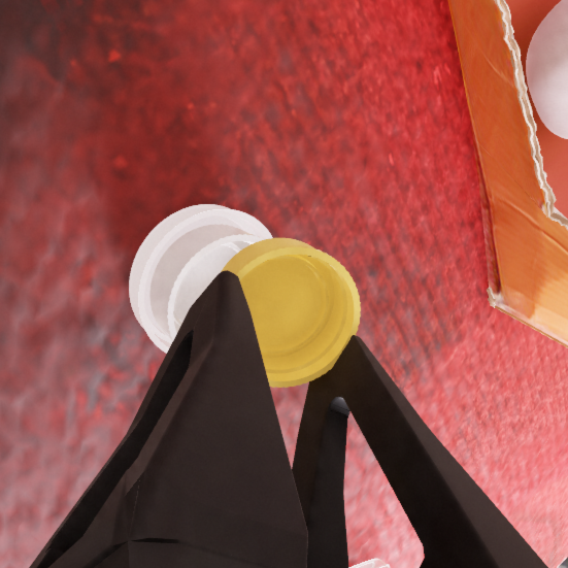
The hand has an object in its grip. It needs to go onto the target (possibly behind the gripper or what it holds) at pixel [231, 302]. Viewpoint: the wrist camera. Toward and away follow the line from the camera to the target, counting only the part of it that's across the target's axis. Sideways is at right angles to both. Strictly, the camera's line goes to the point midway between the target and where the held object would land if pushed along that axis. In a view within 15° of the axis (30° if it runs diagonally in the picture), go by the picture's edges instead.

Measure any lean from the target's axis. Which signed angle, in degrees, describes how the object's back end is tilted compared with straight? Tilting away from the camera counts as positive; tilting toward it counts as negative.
-17°

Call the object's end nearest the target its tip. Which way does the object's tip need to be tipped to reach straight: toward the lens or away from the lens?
Toward the lens, by 17°.

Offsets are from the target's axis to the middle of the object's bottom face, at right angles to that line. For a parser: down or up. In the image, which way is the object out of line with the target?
up

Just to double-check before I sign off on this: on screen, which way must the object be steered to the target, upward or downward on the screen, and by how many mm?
Downward, 6 mm
